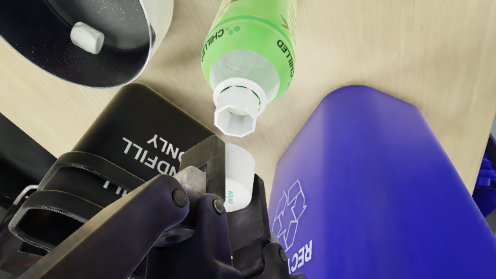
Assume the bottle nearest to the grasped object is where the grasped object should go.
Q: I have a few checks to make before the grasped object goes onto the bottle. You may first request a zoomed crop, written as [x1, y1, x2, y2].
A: [160, 100, 290, 230]
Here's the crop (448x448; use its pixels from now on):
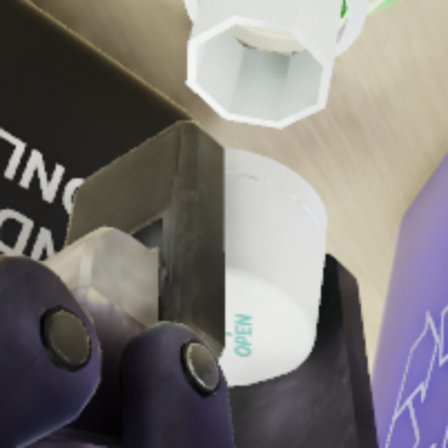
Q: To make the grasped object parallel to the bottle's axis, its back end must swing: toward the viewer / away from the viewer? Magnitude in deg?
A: 1° away
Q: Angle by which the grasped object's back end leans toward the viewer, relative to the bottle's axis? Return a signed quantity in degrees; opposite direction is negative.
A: 1
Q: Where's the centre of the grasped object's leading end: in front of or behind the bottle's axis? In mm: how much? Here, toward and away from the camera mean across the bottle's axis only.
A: 5 mm behind
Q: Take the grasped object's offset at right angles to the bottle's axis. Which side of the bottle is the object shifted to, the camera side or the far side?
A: The far side, 5 mm.
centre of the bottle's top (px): (258, 74)
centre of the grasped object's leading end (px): (227, 213)
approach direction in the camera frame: [0.12, -0.72, 0.68]
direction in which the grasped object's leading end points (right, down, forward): [0.10, -0.72, 0.69]
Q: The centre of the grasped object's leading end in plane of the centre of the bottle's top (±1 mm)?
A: no
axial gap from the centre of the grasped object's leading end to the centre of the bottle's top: 25 mm
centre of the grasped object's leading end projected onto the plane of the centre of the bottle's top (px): (253, 96)
